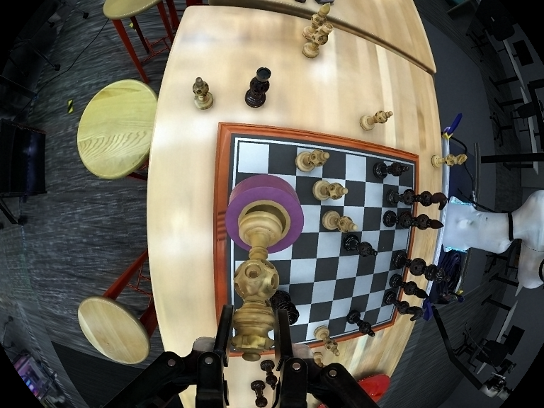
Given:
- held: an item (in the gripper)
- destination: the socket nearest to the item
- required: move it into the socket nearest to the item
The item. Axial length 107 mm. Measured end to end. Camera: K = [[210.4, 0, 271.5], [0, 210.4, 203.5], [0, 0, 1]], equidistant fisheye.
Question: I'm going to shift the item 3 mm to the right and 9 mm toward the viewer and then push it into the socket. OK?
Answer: Not yet. That move goes the wrong way. Swing the item's rear end 15 degrees toward the viewer, pivoting on its leading end. Shift the item 3 mm to the right and 9 mm away from the viewer. Then slide it straight in.
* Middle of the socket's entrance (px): (264, 224)
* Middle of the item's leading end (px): (260, 226)
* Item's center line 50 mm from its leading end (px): (258, 279)
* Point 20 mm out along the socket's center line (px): (264, 236)
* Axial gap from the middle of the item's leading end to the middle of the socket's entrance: 19 mm
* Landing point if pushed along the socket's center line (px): (261, 215)
